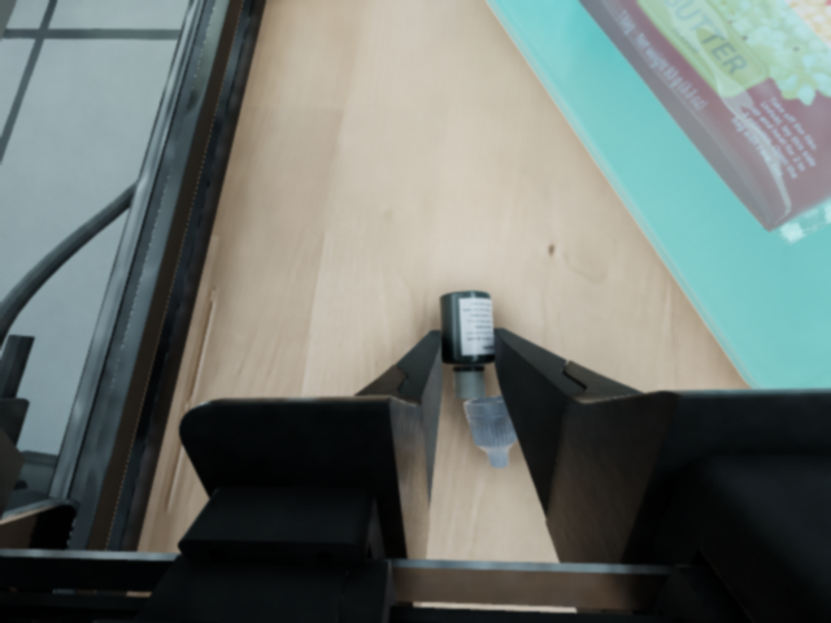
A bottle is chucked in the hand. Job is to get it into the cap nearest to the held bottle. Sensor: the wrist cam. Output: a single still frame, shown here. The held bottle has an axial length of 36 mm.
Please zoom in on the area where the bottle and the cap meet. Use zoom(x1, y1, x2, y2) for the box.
zoom(390, 260, 550, 420)
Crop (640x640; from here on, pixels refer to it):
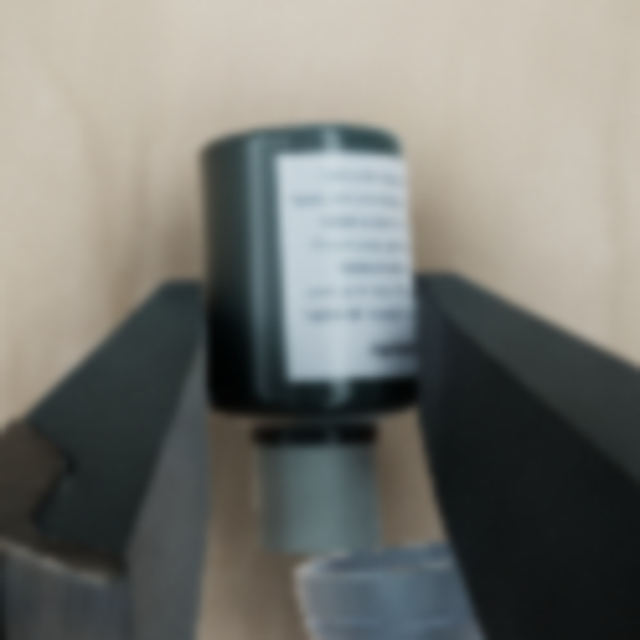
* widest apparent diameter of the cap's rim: 167 px
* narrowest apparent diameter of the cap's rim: 23 px
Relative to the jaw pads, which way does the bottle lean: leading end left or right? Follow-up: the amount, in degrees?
right, 0.3°
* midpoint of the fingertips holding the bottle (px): (305, 331)
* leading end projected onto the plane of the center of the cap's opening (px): (323, 569)
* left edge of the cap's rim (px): (308, 568)
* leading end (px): (319, 544)
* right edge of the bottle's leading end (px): (381, 544)
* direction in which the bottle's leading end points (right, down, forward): [0.03, 0.99, -0.13]
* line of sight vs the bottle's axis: 81.4°
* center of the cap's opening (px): (391, 558)
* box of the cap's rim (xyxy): [309, 544, 475, 573]
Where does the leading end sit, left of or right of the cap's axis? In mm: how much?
left, 6.0 mm
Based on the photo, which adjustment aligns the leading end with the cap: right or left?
right
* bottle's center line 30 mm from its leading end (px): (301, 206)
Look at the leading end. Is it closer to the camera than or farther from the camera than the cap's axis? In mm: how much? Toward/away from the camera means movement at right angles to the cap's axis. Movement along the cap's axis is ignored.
Unclear from this view: somewhere between 7.0 mm closer and 7.0 mm farther. I'd look again from closer, or from another side.
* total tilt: 7.1°
